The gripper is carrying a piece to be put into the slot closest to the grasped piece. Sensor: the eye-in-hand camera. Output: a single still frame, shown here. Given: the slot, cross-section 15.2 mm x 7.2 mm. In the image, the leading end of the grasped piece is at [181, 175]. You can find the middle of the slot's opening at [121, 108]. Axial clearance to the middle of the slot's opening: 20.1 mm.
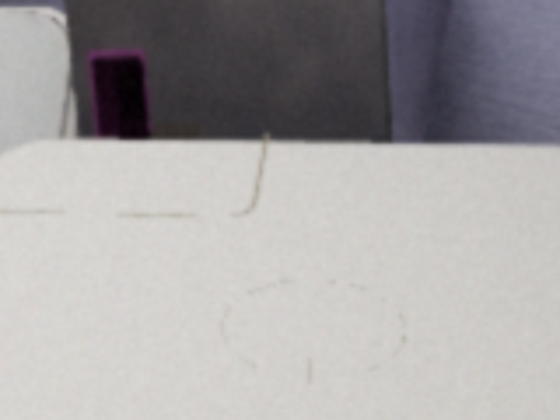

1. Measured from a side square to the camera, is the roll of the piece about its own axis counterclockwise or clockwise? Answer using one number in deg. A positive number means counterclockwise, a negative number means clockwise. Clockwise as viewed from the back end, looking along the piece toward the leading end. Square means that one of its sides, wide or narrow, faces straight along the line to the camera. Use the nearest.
19
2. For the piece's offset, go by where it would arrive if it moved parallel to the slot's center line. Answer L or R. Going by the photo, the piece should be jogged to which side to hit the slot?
L
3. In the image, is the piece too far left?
No
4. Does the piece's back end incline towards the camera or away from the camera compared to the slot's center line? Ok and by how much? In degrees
1 degree towards
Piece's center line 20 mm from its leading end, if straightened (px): [154, 256]
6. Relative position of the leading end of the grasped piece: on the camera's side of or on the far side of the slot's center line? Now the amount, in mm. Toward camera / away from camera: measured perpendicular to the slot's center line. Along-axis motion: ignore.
5 mm to the camera's side
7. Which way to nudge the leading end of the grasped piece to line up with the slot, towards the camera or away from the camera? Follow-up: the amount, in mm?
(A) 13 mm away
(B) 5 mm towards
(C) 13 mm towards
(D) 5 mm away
D
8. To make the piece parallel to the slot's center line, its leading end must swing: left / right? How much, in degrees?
0 degrees
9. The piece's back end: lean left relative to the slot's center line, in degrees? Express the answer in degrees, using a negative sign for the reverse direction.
0
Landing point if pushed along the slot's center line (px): [202, 110]
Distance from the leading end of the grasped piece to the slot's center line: 11 mm
